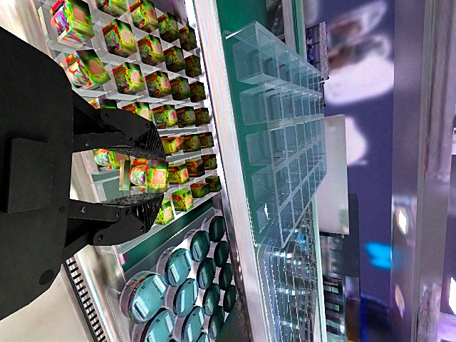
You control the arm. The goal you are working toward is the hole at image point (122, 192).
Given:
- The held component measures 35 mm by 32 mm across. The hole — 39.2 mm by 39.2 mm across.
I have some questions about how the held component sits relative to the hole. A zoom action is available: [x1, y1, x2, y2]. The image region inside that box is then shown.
[80, 110, 220, 250]
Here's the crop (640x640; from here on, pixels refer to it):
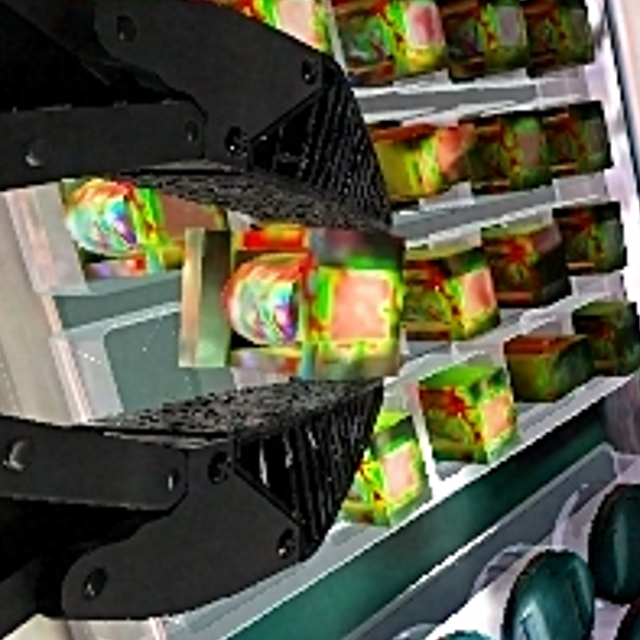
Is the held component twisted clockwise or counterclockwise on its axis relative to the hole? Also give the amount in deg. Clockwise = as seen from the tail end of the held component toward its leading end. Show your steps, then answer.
Across its leading end, its midline runs from (244, 349) to (249, 247)
Matched to the hole, that would run from (258, 346) to (235, 248)
So it's rolled about 16° clockwise
So: Clockwise, 16 degrees
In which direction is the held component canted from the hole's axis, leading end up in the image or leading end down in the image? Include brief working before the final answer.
Leading end at (247, 298)
50 mm back along its center line: (357, 304)
If it were straight, that would be at (382, 291)
The difference has a component of 14.5 px down in the image
At about 4.49 px/mm, that's 14.5 / 4.49 = 3.2 mm
Its tail end leans asin(3.2 / 50) = 4° that way, so its leading end points up in the image
So: Up
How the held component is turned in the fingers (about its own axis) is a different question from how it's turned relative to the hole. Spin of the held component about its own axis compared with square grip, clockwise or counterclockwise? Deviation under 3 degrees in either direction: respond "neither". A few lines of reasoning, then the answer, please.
Across its leading end, its midline runs from (244, 349) to (249, 247)
Square in the fingers, that would run from (244, 349) to (249, 247)
So it's rolled about 0°
So: neither
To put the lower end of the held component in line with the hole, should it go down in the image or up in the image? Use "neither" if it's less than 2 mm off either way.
Down
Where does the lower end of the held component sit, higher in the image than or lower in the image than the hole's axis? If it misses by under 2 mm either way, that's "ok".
Higher
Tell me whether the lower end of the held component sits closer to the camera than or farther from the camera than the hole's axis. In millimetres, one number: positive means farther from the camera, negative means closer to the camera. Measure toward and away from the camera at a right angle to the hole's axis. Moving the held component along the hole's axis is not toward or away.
-8.2
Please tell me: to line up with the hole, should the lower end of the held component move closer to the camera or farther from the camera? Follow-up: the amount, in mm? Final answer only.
Farther, 8.2 mm
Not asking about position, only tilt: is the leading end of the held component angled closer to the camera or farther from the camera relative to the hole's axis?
Farther
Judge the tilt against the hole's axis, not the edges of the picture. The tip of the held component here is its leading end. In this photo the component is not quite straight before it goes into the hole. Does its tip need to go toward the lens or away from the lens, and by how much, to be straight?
Toward the lens, 7°
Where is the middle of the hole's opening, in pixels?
(194, 378)
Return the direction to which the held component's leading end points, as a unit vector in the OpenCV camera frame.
[-0.80, -0.02, 0.61]
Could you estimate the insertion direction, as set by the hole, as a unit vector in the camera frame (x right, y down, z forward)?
[-0.87, 0.04, 0.50]
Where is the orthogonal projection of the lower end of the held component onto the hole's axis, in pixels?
(274, 380)
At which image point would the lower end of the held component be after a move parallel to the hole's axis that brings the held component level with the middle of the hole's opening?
(167, 302)
